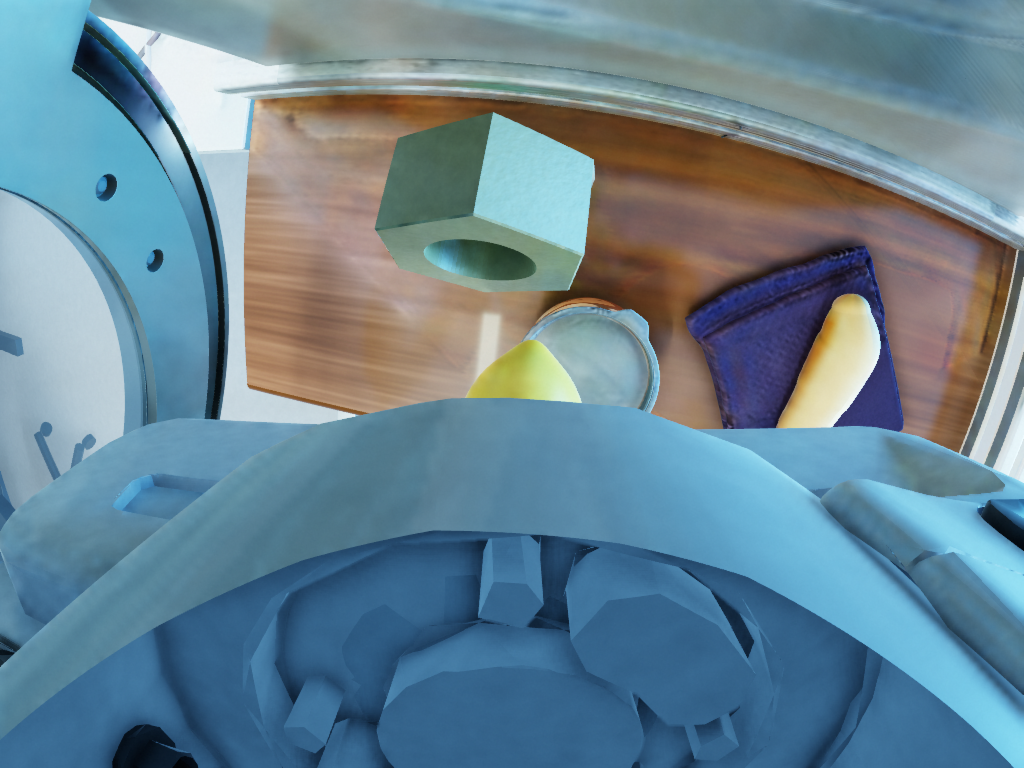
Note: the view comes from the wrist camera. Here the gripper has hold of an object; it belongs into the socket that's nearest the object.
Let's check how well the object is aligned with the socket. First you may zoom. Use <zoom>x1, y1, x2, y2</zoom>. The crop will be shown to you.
<zoom>400, 100, 810, 510</zoom>
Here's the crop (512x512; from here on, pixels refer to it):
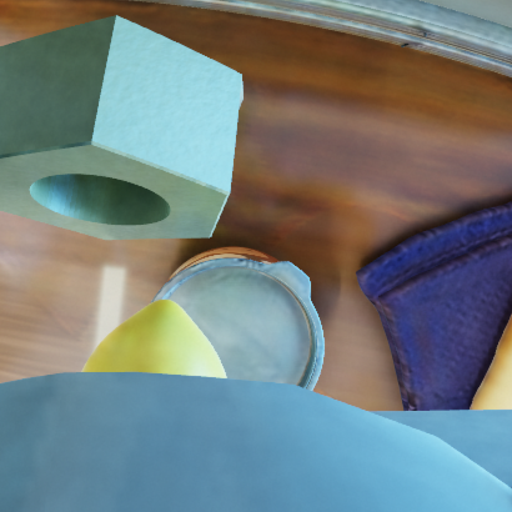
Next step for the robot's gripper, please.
Tilt the object's rear end 2.1 degrees toward the viewer, pivoting on its leading end. Move the object 21.1 mm to the left and 1.2 mm away from the viewer. Then guide it straight in.
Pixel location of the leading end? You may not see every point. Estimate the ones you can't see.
(166, 299)
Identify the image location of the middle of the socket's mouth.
(99, 202)
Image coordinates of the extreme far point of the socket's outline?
(100, 223)
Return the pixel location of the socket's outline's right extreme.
(170, 212)
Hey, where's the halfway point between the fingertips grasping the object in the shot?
(150, 413)
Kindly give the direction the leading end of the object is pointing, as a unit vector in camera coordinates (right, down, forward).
[0.13, -0.99, 0.07]
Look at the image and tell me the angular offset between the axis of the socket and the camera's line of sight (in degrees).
70.8 degrees
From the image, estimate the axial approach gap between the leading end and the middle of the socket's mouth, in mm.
23.9 mm
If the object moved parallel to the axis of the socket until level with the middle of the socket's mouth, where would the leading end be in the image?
(178, 212)
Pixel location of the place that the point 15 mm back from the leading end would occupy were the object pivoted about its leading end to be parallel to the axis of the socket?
(158, 356)
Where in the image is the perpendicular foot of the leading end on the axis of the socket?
(85, 288)
